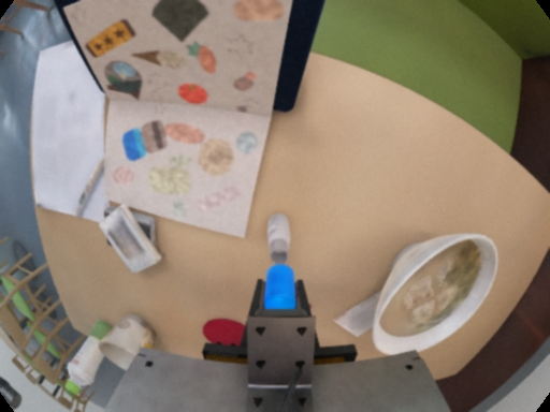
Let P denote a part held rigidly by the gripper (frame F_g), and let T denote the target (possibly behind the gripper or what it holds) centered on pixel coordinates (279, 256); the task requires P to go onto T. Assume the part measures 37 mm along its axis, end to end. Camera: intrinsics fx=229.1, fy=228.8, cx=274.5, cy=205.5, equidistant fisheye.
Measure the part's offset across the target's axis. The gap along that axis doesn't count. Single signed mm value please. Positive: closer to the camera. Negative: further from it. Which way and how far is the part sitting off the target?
-3.3
